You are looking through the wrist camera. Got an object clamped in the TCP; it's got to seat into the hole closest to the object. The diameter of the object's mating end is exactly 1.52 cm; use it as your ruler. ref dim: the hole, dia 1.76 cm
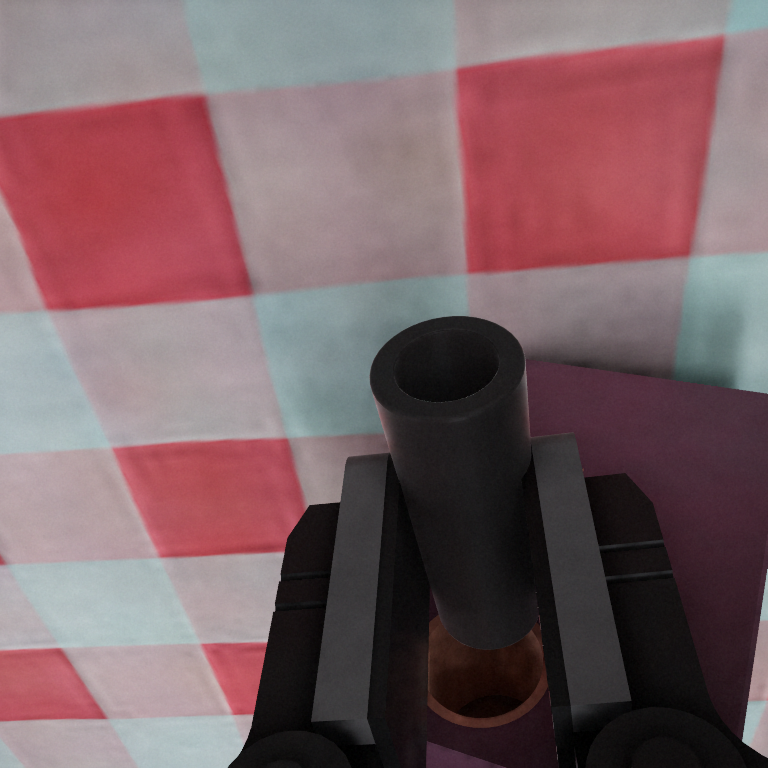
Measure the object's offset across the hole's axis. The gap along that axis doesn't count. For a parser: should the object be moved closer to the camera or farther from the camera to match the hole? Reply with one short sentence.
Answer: It should be moved closer to the camera.
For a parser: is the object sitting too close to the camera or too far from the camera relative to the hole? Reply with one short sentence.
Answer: It is too far from the camera.
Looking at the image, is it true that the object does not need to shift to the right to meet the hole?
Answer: Yes
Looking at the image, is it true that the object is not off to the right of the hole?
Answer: No
